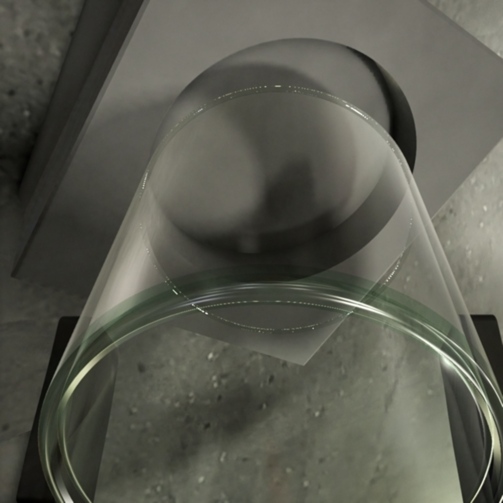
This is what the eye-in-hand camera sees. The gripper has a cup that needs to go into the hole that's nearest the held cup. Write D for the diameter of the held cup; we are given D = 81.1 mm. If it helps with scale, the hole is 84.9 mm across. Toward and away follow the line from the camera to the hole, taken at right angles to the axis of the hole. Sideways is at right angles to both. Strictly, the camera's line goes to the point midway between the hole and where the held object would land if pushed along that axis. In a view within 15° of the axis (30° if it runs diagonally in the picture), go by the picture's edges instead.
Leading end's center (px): [276, 222]
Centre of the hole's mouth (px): [285, 178]
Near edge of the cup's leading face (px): [224, 93]
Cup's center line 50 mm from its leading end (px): [274, 326]
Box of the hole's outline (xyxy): [147, 37, 416, 283]
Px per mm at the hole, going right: 3.2
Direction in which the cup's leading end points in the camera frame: [0.05, -0.50, 0.86]
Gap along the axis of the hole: 14 mm
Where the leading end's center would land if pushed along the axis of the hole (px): [266, 198]
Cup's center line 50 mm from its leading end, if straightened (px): [325, 344]
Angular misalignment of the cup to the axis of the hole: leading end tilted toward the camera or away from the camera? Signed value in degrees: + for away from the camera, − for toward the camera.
12
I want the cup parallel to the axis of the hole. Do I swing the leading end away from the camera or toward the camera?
Toward
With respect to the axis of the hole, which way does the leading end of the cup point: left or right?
Right
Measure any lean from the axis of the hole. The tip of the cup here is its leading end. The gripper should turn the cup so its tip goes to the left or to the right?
So the tip goes to the left.
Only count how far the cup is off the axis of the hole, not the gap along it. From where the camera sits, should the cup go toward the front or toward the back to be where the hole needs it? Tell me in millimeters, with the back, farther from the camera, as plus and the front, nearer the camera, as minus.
-4 mm
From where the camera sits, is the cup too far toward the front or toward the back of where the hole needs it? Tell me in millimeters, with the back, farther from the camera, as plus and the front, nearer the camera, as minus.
+4 mm
